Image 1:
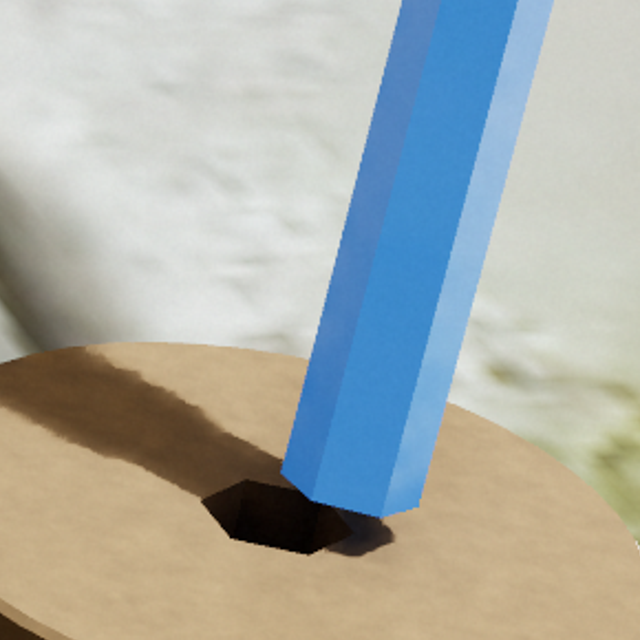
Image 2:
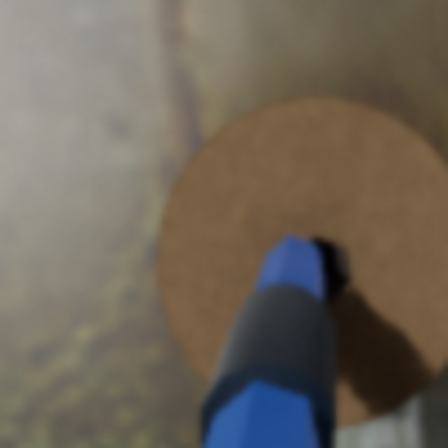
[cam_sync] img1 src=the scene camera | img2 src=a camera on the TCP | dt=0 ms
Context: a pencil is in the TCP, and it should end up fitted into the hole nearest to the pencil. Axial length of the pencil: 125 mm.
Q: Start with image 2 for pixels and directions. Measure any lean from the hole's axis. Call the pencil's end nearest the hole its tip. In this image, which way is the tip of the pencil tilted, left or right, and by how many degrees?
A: Right, 5 degrees

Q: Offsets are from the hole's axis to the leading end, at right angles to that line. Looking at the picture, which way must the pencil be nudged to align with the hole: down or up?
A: Down

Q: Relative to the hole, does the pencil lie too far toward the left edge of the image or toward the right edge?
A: It lies too far toward the left edge.

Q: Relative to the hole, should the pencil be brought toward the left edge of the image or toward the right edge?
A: It should be brought toward the right edge.

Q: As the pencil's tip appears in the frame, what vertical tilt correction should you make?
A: Tip tilted down
